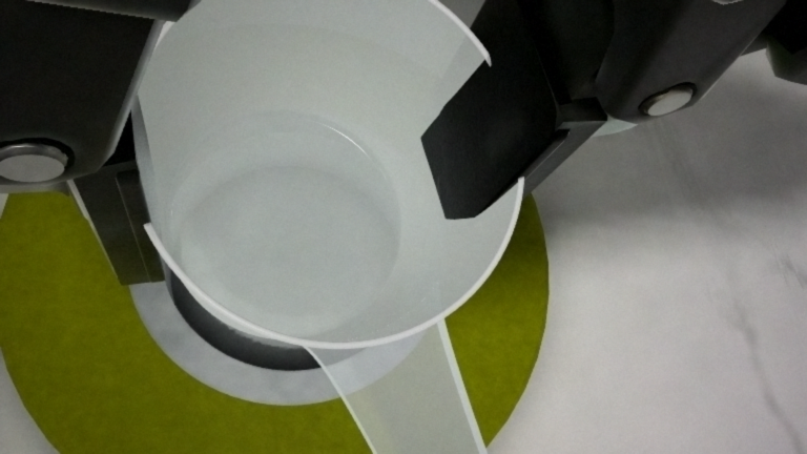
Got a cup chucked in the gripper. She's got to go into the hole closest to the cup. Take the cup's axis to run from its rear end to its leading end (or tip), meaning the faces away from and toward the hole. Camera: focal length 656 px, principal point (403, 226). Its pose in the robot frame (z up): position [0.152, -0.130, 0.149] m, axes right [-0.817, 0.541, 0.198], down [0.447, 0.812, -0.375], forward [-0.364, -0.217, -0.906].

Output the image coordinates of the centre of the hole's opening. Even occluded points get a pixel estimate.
(294, 242)

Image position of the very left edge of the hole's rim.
(162, 228)

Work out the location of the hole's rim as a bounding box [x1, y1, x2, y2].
[160, 132, 417, 370]

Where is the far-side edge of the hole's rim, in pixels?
(307, 133)

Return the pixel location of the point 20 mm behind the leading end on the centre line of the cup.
(305, 198)

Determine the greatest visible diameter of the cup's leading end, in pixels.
235

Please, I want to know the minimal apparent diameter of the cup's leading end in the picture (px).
226

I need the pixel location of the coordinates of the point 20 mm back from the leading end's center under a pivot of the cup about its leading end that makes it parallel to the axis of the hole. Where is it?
(293, 174)

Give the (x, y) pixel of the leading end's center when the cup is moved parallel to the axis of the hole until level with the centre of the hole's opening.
(287, 234)

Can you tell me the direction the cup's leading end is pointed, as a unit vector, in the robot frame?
[-0.02, -0.21, -0.98]

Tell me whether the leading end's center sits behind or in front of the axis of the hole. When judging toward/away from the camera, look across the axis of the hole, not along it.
Behind

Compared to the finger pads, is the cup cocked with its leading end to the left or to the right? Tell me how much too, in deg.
0°

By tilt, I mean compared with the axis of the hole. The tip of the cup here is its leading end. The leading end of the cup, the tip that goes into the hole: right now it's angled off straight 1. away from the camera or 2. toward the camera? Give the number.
1

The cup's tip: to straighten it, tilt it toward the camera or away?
Toward, by 11°.

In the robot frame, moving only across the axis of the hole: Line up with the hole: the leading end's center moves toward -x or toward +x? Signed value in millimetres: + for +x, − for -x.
-0.3

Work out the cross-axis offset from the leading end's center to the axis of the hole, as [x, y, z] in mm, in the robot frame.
[-0.3, 2.3, 0.0]

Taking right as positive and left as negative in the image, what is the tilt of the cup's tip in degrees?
-6°

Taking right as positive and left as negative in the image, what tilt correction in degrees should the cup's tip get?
6°

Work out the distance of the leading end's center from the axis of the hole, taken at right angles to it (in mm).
2.3
